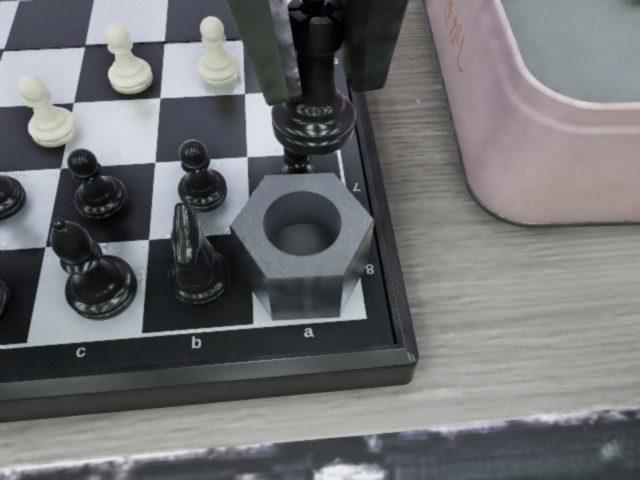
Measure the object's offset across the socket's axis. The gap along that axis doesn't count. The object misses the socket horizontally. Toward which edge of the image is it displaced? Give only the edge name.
right
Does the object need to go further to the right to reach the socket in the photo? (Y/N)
N
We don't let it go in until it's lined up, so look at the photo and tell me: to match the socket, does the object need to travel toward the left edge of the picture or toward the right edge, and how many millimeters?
Toward the left edge, 3 mm
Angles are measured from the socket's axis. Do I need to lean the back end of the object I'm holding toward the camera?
Yes.
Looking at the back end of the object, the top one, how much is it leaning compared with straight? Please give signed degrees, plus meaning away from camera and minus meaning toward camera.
+9°
